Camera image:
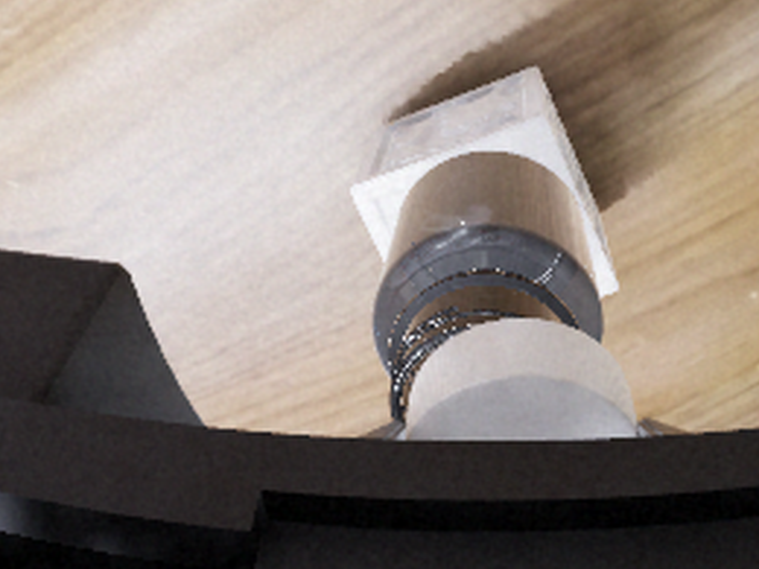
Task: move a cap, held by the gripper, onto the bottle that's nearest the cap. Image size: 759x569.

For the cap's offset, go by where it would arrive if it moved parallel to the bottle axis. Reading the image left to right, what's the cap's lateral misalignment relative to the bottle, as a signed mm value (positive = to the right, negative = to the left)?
+6.0 mm
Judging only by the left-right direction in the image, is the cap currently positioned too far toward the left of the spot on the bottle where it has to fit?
No
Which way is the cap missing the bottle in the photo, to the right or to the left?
It's missing it to the right.
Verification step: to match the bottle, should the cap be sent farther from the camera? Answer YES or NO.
YES
